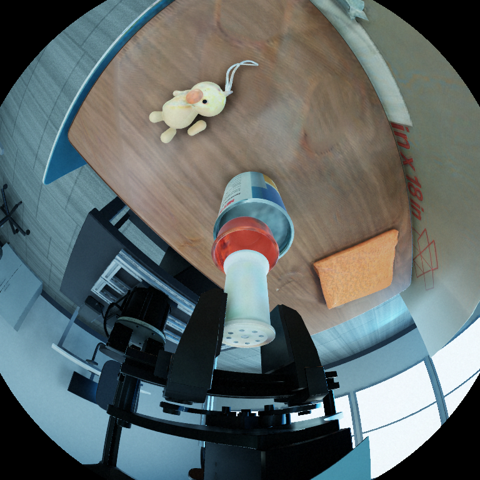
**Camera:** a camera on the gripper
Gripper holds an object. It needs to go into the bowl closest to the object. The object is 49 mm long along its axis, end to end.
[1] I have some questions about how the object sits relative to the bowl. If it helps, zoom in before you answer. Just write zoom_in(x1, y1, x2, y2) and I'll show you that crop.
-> zoom_in(130, 200, 300, 370)
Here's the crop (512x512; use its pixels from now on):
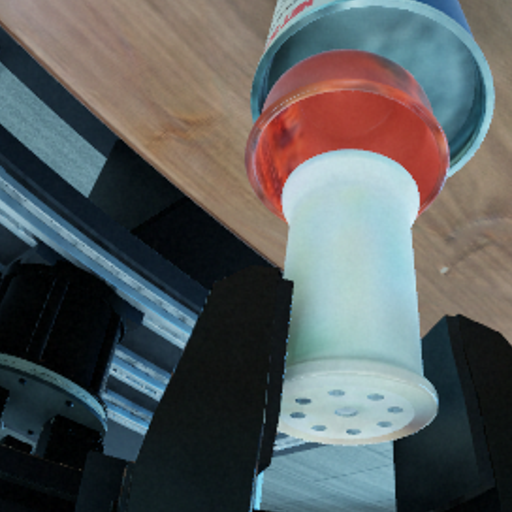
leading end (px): (350,201)
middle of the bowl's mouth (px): (346,170)
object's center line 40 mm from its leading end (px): (347,367)
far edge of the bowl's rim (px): (346,234)
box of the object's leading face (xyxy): [282, 148, 418, 245]
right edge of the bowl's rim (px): (440,170)
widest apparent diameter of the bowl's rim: 186 px
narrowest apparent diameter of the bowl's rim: 141 px
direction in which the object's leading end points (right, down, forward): [0.04, -0.60, 0.80]
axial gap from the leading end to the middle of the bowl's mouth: 10.0 mm
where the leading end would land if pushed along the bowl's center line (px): (350,170)
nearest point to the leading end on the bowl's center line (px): (346,200)
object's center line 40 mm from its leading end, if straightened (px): (349,365)
